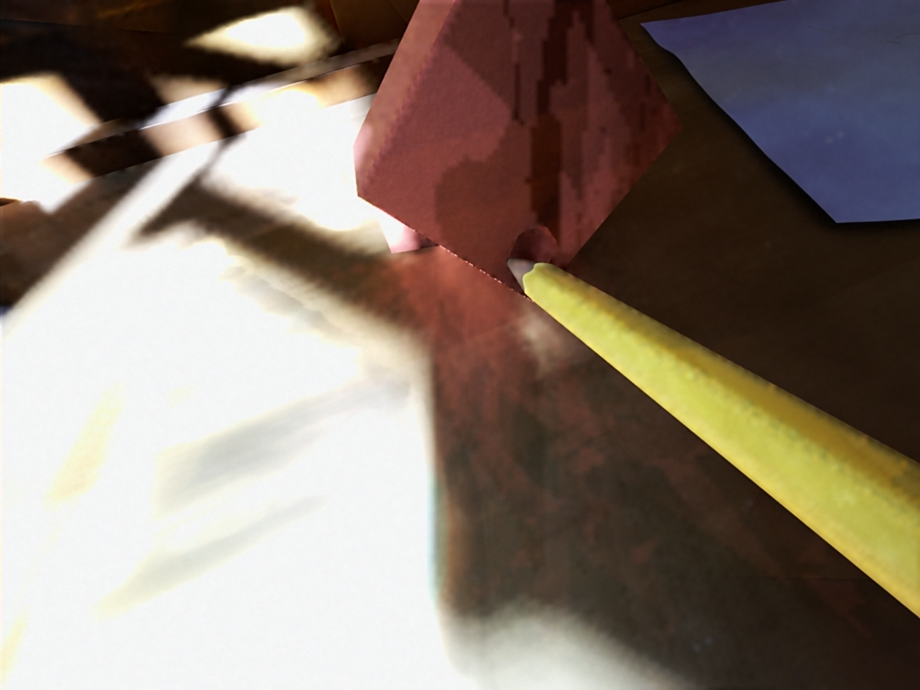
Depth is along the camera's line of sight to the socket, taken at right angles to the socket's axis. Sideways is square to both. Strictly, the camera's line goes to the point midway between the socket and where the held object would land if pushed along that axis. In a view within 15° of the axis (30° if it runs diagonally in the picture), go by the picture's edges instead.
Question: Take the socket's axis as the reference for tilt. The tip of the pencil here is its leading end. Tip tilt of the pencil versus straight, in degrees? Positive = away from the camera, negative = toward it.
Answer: +7°
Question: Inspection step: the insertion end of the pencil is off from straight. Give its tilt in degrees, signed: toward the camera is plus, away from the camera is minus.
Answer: -7°
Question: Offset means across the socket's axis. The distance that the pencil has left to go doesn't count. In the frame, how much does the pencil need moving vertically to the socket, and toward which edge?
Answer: 5 mm, toward the top edge
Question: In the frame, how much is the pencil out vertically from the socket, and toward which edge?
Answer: 5 mm, toward the bottom edge
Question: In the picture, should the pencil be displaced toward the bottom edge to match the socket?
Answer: No
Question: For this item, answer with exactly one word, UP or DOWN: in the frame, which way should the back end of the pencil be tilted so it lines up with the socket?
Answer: DOWN
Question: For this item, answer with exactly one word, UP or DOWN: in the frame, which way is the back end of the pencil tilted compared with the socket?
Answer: UP
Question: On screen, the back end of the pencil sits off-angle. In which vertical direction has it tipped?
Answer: Up
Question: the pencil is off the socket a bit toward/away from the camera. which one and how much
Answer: toward, 4 mm
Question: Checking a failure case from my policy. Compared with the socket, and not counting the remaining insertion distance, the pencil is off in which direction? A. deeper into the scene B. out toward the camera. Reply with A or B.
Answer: B
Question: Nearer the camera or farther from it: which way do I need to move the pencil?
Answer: Farther from it.
